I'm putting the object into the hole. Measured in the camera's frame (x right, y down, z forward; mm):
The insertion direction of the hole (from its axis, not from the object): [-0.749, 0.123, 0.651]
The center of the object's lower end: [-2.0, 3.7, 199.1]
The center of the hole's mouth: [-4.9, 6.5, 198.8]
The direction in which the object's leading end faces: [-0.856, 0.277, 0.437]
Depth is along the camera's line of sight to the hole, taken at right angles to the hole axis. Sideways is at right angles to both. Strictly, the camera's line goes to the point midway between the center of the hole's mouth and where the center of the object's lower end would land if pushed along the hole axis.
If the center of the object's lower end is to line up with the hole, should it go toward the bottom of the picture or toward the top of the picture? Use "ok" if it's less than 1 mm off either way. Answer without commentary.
Down
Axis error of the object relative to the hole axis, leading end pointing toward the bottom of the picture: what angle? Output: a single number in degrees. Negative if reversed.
8
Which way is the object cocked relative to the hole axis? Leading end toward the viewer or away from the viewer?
Toward
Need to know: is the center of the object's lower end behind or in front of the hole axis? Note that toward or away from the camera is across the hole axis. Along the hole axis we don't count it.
Behind
